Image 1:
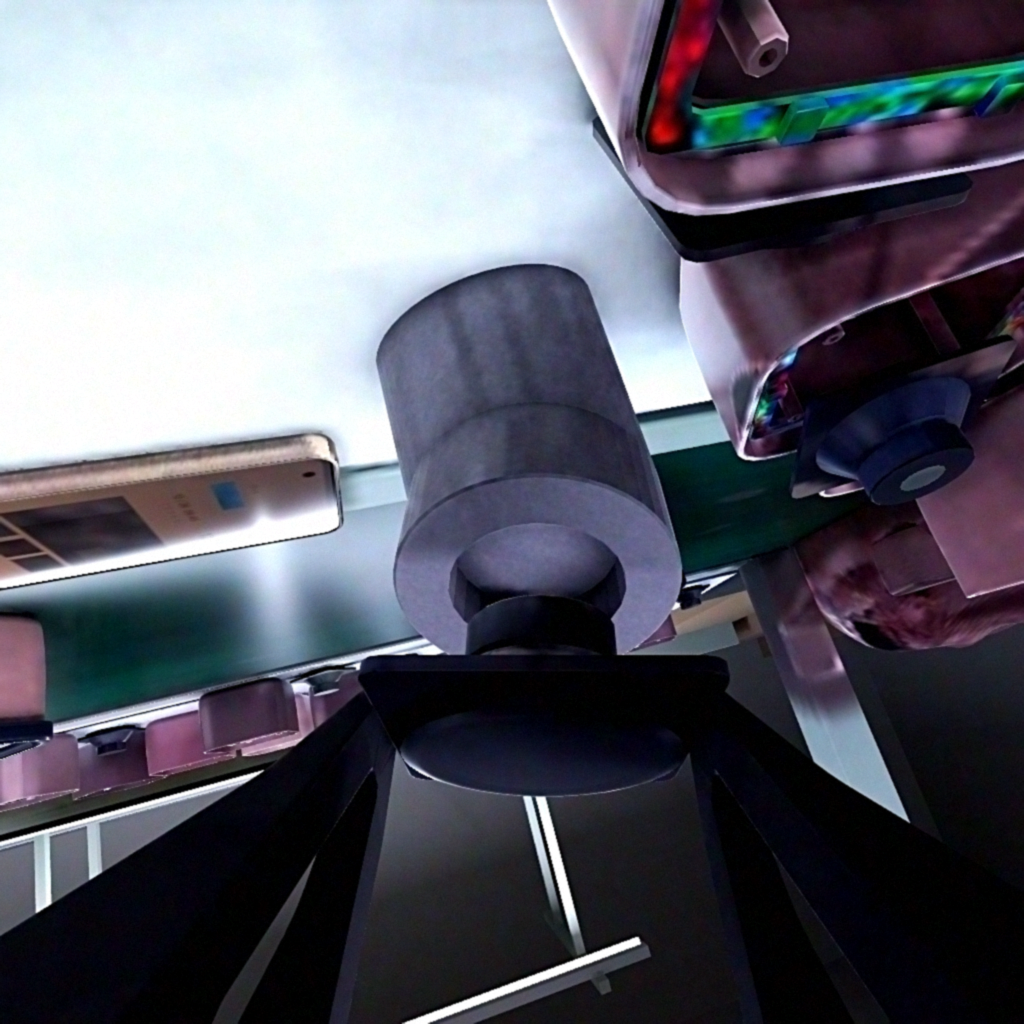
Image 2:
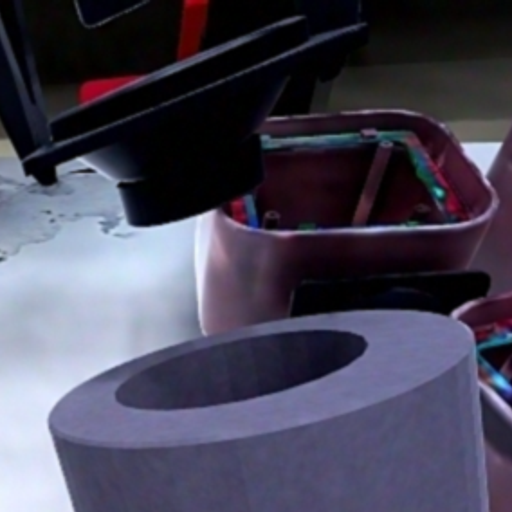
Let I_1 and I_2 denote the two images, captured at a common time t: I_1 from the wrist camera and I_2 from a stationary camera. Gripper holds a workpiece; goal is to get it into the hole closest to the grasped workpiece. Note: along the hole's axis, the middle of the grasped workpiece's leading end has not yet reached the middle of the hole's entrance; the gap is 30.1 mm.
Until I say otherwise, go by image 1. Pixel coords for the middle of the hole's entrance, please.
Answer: (536, 590)

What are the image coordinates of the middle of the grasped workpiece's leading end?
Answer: (540, 630)

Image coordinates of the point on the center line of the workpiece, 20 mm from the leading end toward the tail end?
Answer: (541, 736)

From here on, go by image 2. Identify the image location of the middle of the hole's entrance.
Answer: (230, 366)

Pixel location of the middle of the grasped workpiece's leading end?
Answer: (193, 202)

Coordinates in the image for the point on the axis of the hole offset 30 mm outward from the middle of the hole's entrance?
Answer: (196, 199)

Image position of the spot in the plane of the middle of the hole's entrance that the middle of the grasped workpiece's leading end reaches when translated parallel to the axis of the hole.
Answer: (223, 344)

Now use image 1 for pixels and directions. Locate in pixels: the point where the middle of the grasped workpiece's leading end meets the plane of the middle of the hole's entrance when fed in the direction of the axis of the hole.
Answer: (537, 525)

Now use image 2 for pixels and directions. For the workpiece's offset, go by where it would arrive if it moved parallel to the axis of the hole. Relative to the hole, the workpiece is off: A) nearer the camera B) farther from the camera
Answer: B

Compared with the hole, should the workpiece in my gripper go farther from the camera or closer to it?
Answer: It should go closer to the camera.

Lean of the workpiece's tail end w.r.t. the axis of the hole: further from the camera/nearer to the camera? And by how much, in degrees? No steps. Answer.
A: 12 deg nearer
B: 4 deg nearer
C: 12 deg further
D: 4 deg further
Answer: A
